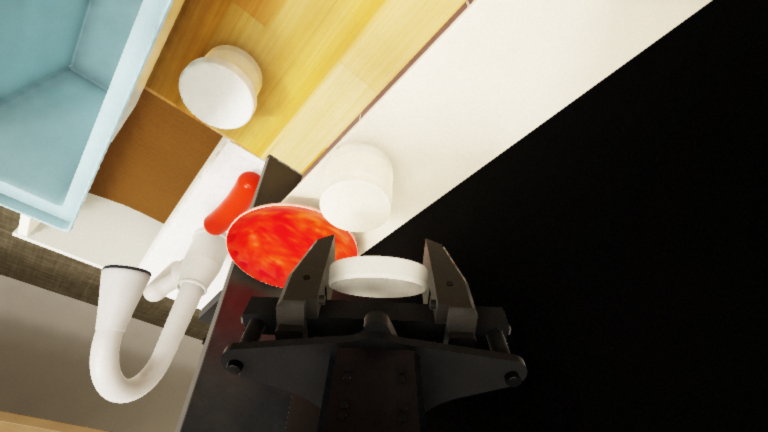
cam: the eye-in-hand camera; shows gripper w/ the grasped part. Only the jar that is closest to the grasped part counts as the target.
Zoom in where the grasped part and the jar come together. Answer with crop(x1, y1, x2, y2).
crop(230, 100, 480, 350)
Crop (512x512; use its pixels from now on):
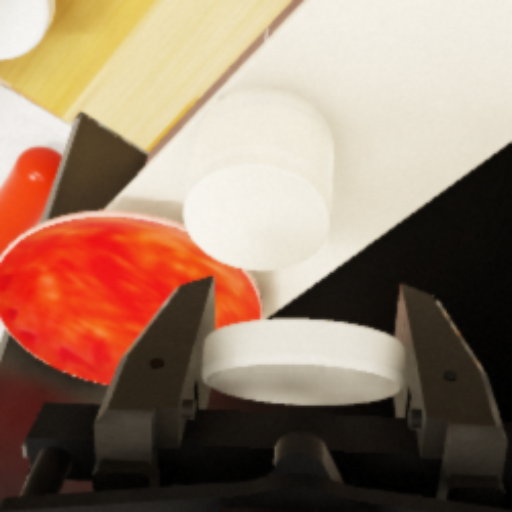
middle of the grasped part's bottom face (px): (304, 347)
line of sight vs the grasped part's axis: 75 deg
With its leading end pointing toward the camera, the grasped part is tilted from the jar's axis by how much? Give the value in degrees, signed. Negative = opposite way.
22
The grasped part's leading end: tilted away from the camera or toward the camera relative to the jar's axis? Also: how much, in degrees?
toward, 22 deg
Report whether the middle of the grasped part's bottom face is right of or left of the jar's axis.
right
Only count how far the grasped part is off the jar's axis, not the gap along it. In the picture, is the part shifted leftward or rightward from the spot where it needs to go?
It's shifted rightward.
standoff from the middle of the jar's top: 42 mm
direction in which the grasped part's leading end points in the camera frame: [0.04, -0.92, 0.39]
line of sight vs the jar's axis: 45 deg
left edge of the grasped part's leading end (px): (204, 342)
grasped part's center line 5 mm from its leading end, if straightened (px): (303, 366)
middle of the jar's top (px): (256, 222)
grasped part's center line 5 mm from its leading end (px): (303, 369)
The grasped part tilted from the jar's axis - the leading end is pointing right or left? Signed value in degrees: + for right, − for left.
-1
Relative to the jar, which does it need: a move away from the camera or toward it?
away
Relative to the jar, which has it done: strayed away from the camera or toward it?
toward
